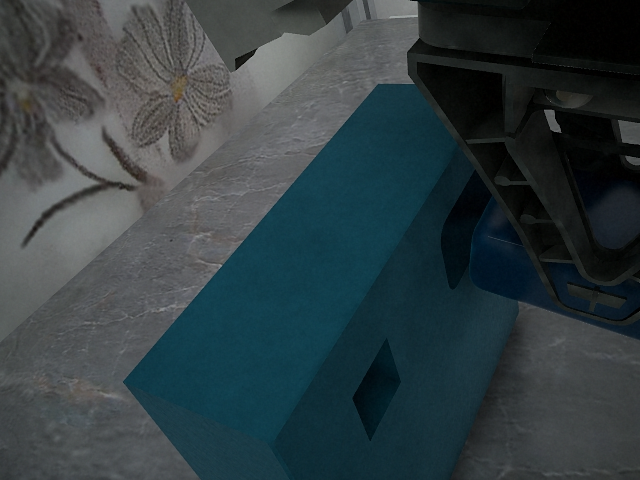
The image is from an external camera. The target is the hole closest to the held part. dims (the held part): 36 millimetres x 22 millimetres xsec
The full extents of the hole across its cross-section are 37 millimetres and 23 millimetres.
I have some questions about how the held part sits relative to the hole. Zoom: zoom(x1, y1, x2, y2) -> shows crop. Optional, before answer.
zoom(310, 60, 590, 340)
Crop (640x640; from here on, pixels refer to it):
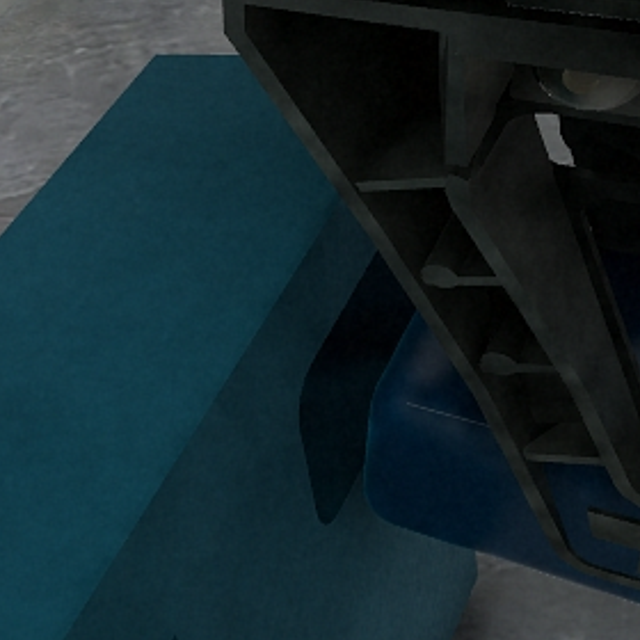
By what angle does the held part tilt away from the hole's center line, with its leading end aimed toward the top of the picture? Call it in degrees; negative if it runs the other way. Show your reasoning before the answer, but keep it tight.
Leading end at (407, 358)
10 mm back along its center line: (494, 382)
If it were straight, that would be at (495, 370)
The difference has a component of 12.4 px toward the bottom of the picture
At about 8.91 px/mm, that's 12.4 / 8.91 = 1.4 mm
Its tail end leans asin(1.4 / 10) = 8° that way, so its leading end points toward the top of the picture
Answer: 8
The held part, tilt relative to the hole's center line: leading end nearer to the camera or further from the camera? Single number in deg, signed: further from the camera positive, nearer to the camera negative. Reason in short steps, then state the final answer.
Leading end at (407, 358)
10 mm back along its center line: (494, 382)
If it were straight, that would be at (495, 370)
The difference has a component of 3.0 px further from the camera
At about 2.29 px/mm, that's 3.0 / 2.29 = 1.3 mm
Its tail end leans asin(1.3 / 10) = 7° that way, so its leading end points nearer to the camera
Answer: -7
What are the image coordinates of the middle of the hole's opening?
(366, 366)
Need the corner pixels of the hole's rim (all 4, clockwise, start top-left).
(408, 196), (425, 343), (322, 543), (292, 395)
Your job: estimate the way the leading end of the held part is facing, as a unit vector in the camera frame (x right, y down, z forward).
[-0.87, -0.28, 0.41]
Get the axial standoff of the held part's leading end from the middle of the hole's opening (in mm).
5.0
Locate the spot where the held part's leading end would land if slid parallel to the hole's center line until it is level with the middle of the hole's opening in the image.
(365, 353)
